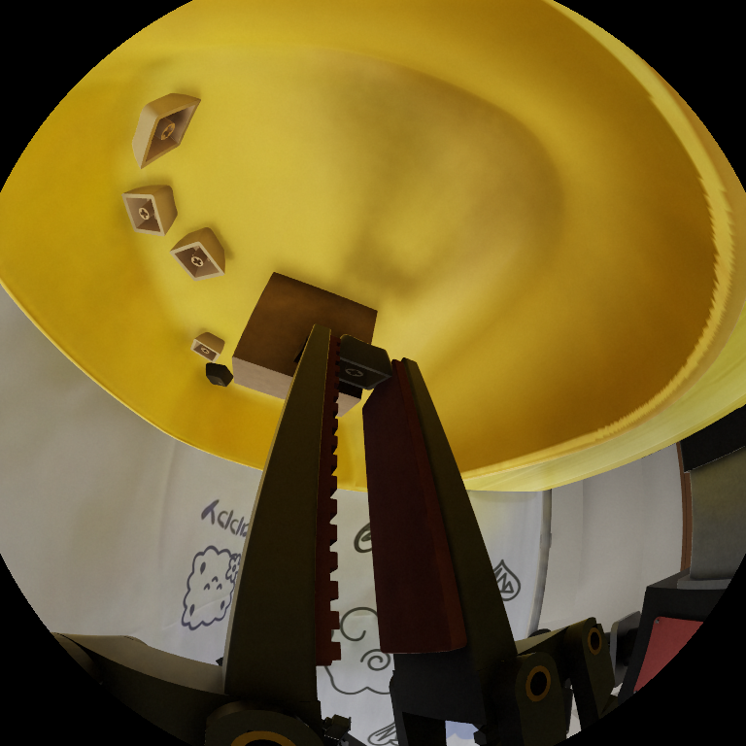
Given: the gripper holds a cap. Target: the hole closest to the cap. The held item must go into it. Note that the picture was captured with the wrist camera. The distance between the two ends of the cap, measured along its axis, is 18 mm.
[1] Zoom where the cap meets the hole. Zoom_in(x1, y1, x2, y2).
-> zoom_in(260, 310, 410, 460)
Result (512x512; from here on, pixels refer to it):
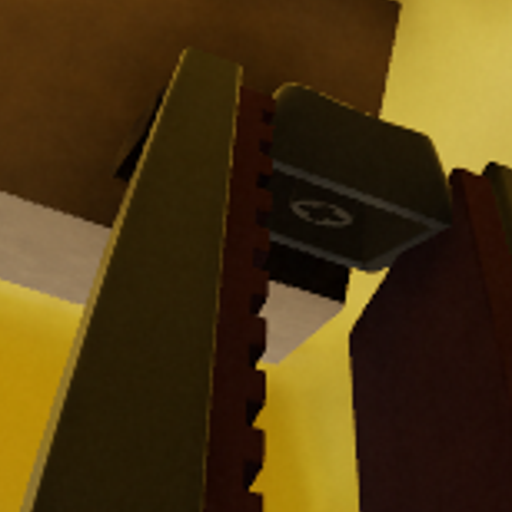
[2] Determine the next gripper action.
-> Swing the cap's back end 10 deg up in the image, pivoting on its leading end. Shift the cap 6.8 mm left and 4.8 mm up in the image. Then guide it straight in.
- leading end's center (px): [297, 197]
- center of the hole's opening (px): [220, 157]
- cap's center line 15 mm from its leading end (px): [357, 154]
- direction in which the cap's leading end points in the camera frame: [-0.40, 0.22, 0.89]
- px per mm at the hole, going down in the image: 9.1
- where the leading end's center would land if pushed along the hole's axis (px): [285, 213]
